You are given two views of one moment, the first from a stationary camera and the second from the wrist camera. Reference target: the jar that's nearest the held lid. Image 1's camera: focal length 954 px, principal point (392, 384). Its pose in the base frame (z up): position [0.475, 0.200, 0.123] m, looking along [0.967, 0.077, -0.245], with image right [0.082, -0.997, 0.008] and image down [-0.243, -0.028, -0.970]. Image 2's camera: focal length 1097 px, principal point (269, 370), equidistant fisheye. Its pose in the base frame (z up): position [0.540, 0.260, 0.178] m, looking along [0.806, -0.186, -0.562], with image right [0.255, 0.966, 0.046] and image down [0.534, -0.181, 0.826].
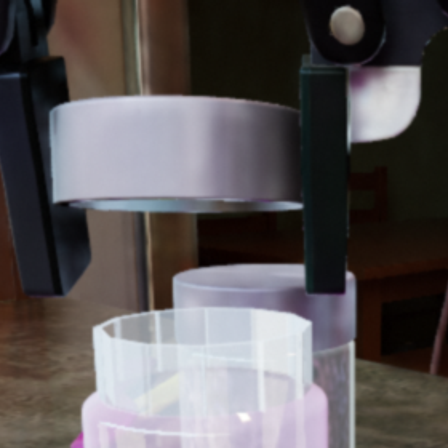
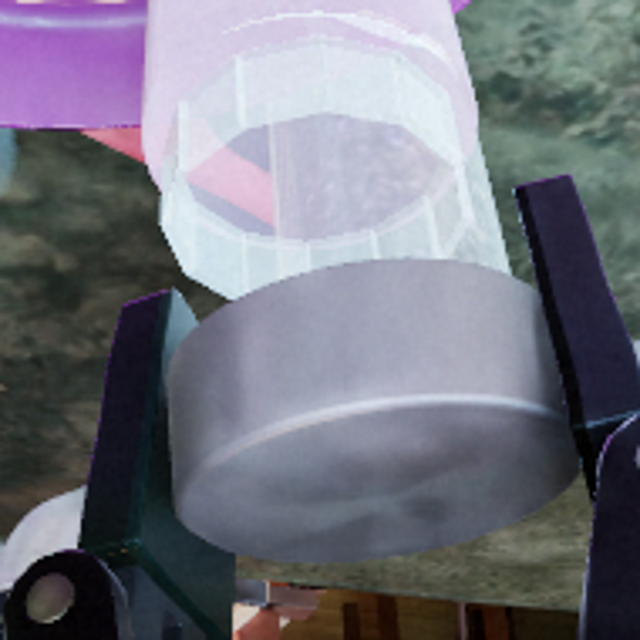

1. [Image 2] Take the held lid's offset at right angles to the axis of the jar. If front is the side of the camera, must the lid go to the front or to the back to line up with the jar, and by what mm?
To the front, 2.1 mm.

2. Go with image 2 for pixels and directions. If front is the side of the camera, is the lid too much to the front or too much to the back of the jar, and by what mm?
Too much to the back, 2.1 mm.

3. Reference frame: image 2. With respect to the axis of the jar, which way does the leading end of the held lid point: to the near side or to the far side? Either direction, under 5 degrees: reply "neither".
near side
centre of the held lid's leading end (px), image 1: (186, 206)
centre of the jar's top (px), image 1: (204, 325)
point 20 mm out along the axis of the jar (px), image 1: (199, 207)
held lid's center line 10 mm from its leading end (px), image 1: (184, 146)
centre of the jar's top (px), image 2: (319, 220)
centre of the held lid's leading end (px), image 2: (364, 368)
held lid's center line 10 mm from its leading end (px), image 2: (377, 452)
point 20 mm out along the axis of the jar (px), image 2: (333, 360)
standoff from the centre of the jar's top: 20.0 mm
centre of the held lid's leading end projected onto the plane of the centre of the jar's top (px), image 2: (348, 229)
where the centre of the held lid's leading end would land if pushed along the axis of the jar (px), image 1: (191, 321)
